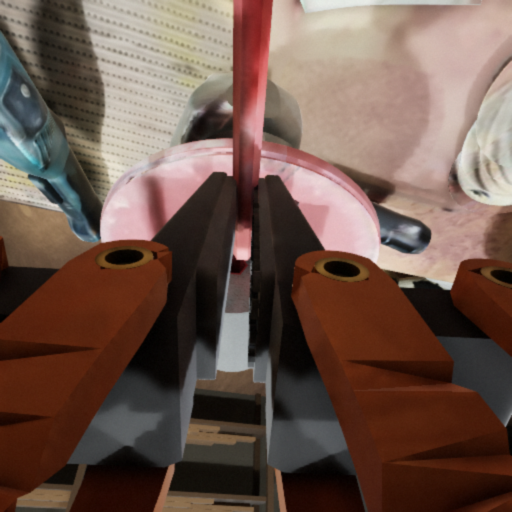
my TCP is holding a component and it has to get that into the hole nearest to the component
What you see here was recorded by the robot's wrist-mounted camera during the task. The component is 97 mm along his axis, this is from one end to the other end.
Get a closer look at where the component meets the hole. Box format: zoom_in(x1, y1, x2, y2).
zoom_in(190, 190, 300, 300)
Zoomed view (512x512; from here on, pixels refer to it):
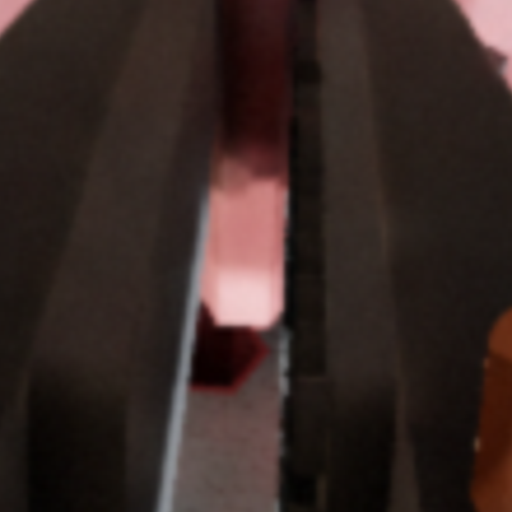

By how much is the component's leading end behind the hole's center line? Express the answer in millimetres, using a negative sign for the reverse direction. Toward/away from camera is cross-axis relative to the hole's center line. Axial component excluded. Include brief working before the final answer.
Leading end at [245, 292], hole at [205, 346]
Gap along the axis ≈ 2.3 mm
Pushed straight in, it lands at [244, 310]
Its miss has a component of 37.7 px away from the viewer
Scale that way ≈ 10.18 px/mm
Offset = 37.7 / 10.18 = 3.7 mm
So: 3.7

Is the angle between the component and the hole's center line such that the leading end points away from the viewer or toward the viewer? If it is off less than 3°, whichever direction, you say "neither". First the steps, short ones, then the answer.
If it were straight, the component would be seen about 39° from end-on
It's seen about 38° from end-on
Its tail end leans 39 - 38 = 1° toward the viewer, so its leading end points away from the viewer
So: neither

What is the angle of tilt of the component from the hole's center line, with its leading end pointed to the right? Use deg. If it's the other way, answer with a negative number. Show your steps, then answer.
Leading end at [245, 292]
20 mm back along its center line: [253, 110]
If it were straight, that would be at [254, 109]
The difference has a component of 1.7 px to the left
At about 14.65 px/mm, that's 1.7 / 14.65 = 0.1 mm
Its tail end leans asin(0.1 / 20) = 0° that way
So: 0
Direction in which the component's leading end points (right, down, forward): [-0.05, 0.61, 0.79]
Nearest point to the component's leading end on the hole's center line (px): [205, 328]
